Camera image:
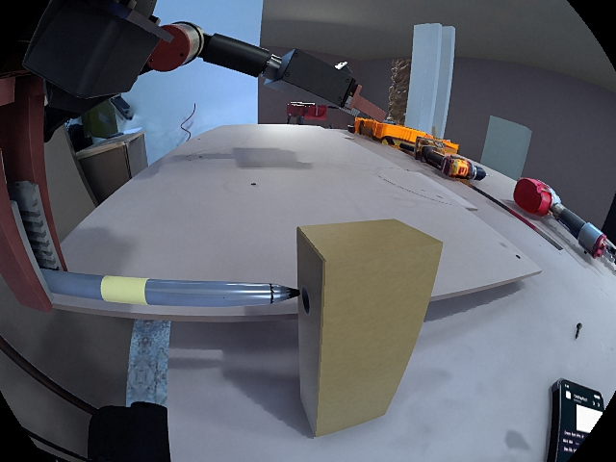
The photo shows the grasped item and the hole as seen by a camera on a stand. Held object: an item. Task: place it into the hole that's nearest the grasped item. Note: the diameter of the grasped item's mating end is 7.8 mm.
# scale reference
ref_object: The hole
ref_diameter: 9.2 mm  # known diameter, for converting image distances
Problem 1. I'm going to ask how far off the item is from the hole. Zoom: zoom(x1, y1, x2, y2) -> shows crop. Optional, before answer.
zoom(240, 240, 360, 360)
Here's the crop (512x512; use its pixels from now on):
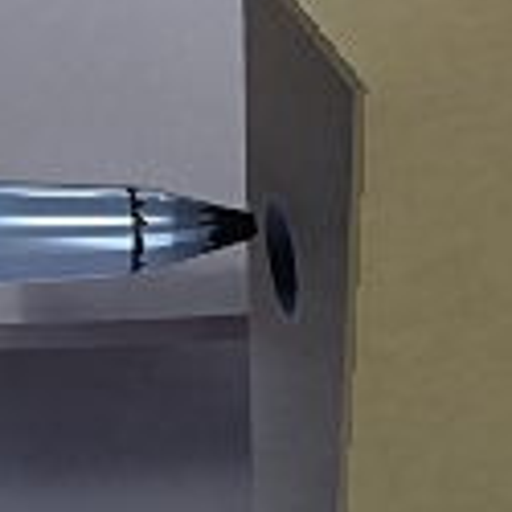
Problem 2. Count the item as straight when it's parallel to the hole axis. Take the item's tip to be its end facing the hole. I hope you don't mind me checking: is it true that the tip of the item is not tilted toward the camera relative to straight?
Yes
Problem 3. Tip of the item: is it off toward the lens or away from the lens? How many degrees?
Away from the lens, 5°
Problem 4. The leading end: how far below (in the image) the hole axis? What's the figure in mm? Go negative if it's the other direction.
-2.9
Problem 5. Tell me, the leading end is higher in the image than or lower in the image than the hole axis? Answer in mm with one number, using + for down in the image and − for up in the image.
-2.9
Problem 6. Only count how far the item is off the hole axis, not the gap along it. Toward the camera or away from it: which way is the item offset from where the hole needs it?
Away
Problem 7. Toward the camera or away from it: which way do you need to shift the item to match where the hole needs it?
Toward
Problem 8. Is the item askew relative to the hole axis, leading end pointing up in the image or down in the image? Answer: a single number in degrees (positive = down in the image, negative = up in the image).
5
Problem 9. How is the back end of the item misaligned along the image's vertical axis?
Tilted up
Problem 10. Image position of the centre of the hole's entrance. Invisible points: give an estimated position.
x=280, y=257
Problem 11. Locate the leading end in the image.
x=253, y=225
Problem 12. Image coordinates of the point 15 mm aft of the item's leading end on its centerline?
x=67, y=231
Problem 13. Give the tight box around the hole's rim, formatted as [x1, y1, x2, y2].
[265, 199, 296, 316]
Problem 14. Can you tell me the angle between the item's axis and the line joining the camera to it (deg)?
74°
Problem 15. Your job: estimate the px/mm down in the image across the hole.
12.6
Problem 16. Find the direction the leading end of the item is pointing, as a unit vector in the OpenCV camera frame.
[0.95, 0.03, 0.31]
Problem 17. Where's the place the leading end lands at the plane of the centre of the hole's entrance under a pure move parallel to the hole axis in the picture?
x=268, y=223
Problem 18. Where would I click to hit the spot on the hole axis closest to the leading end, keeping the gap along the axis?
x=264, y=260
